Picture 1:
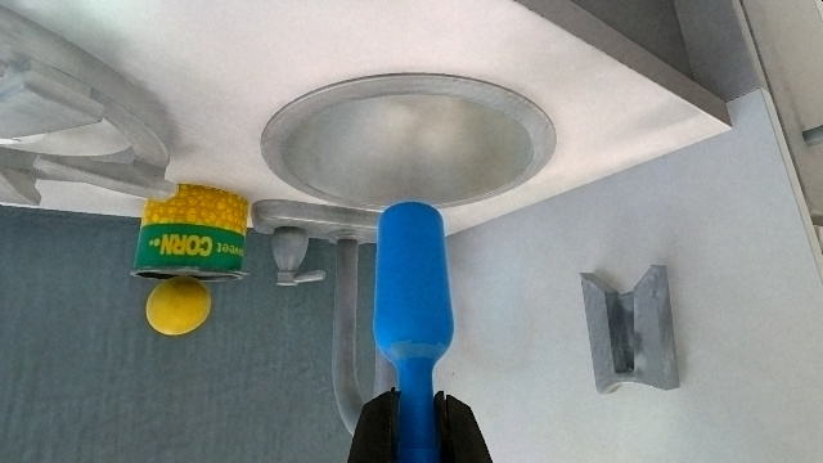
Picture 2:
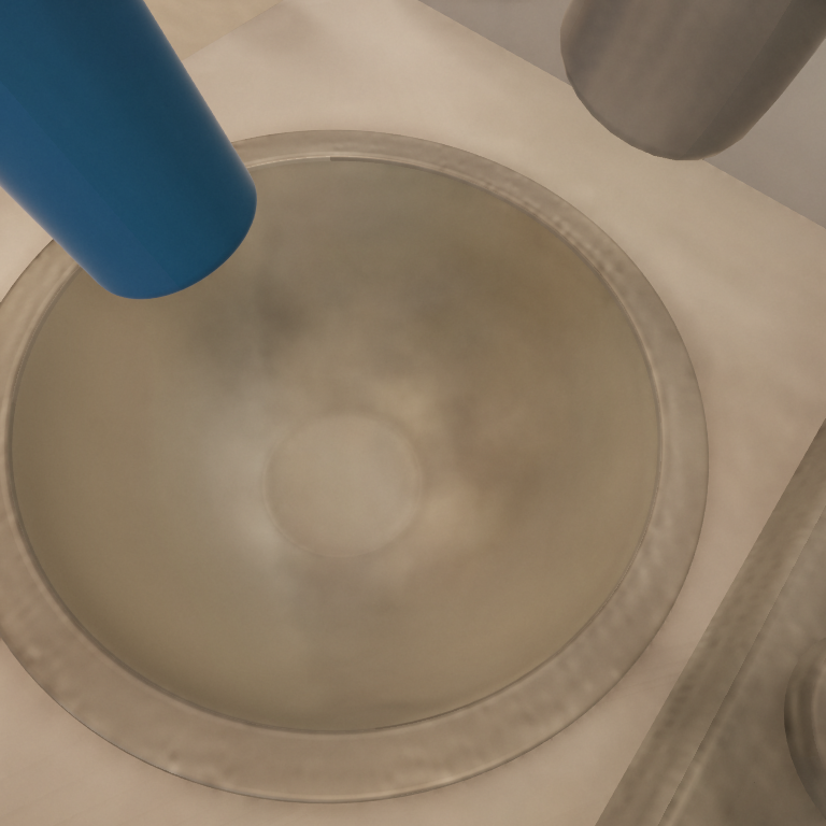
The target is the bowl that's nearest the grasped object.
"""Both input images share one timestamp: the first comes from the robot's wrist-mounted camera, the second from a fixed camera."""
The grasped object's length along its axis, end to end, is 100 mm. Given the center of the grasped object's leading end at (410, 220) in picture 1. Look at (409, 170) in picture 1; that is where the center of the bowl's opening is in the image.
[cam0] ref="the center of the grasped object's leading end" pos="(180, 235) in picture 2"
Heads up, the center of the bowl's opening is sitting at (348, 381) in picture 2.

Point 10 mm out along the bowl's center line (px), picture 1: (409, 186)
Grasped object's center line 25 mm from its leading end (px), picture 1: (411, 264)
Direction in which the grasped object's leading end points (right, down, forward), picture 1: [-0.03, -0.81, 0.58]
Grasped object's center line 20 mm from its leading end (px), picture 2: (105, 139)
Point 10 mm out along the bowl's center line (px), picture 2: (347, 357)
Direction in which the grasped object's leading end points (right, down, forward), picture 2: [0.29, 0.51, 0.81]
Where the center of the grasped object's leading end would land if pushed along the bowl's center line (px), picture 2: (219, 356)
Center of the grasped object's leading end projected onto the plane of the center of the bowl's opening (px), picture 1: (408, 146)
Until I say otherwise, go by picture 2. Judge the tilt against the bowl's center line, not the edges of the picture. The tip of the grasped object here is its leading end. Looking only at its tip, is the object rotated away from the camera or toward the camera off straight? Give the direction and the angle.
Toward the camera, 9°
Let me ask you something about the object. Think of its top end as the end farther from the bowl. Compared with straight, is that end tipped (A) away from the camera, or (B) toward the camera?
A
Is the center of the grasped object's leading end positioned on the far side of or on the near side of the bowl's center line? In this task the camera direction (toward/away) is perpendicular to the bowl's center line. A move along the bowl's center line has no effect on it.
Far side
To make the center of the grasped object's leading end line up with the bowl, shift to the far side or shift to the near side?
Near side
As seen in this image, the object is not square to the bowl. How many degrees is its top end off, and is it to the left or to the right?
20 degrees, to the left
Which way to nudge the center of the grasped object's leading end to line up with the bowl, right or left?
Right
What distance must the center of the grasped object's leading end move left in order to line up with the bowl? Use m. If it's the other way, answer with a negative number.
-0.0270
